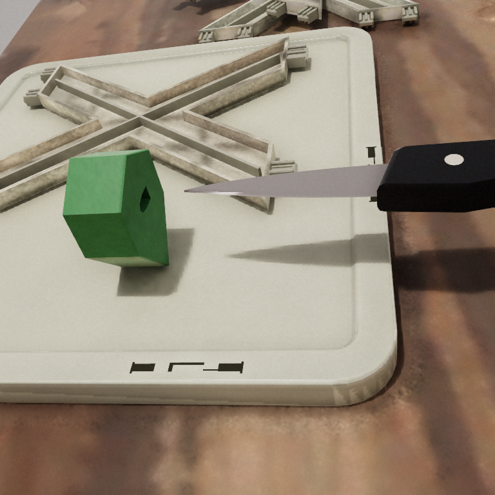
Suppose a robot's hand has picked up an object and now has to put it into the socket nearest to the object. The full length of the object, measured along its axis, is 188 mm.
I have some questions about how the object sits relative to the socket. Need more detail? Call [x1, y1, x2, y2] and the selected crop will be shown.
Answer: [80, 120, 240, 280]
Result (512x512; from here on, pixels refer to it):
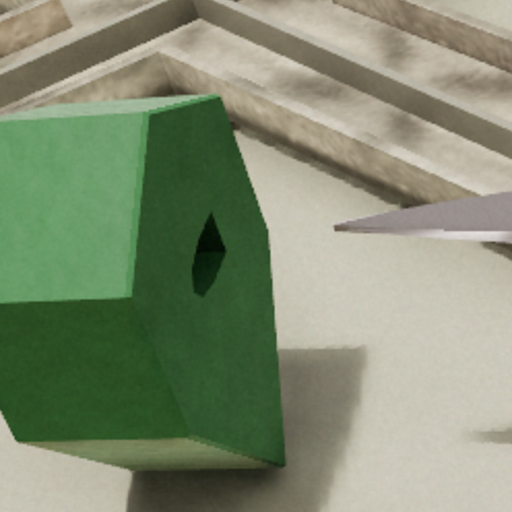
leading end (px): (334, 227)
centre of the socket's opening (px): (206, 261)
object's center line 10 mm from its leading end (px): (421, 223)
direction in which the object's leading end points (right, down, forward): [-0.97, 0.02, 0.23]
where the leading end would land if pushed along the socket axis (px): (203, 234)
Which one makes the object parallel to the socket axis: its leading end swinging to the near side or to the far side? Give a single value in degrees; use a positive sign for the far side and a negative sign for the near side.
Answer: 0
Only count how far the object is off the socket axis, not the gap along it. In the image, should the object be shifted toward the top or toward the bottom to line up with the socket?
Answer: Toward the bottom
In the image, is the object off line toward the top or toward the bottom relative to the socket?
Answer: Toward the top
